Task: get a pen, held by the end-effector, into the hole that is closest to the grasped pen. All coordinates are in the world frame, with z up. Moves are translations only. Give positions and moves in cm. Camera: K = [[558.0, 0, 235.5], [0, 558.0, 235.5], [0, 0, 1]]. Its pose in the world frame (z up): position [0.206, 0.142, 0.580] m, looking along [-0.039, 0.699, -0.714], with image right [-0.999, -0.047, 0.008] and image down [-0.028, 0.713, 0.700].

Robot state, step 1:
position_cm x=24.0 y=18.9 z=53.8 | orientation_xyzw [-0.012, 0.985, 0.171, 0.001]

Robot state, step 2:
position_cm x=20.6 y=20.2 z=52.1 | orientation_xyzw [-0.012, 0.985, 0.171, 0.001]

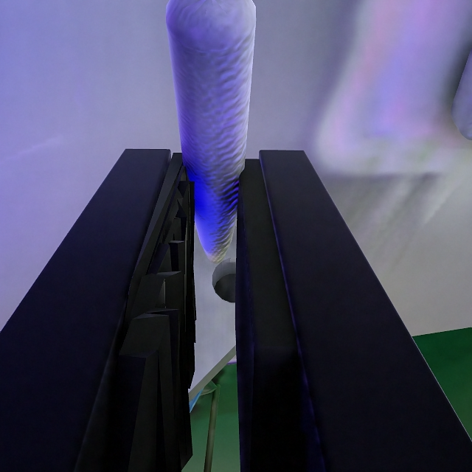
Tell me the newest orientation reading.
[-0.012, 0.985, 0.171, 0.001]
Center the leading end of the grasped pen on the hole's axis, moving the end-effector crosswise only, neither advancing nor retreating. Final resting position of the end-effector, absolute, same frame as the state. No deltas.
x=20.2 y=20.4 z=52.4
